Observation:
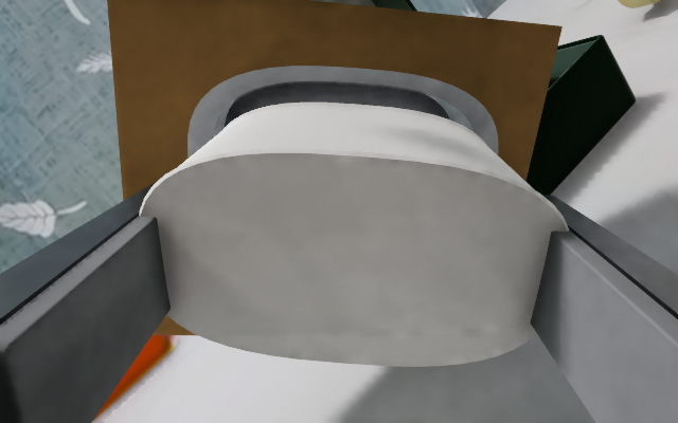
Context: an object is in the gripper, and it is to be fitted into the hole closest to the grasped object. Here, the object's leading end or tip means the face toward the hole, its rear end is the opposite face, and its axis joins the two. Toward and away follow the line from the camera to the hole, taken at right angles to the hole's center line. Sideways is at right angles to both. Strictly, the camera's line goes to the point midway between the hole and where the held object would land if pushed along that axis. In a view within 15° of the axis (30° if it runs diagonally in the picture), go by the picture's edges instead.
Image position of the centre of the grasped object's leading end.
x=352, y=182

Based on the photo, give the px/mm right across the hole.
3.5

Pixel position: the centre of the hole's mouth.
x=346, y=164

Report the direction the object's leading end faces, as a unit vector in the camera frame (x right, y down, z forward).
[0.03, -0.39, 0.92]

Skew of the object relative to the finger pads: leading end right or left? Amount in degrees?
0°

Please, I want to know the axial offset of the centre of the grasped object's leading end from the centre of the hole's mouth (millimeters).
17.0

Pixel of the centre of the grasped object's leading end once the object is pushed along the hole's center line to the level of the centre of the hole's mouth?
x=346, y=166

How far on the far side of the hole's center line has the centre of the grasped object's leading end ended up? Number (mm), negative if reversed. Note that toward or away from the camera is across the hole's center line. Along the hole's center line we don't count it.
0.4

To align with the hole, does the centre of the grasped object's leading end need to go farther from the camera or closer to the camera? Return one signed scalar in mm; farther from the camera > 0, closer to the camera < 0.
-0.4

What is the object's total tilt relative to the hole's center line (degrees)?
7
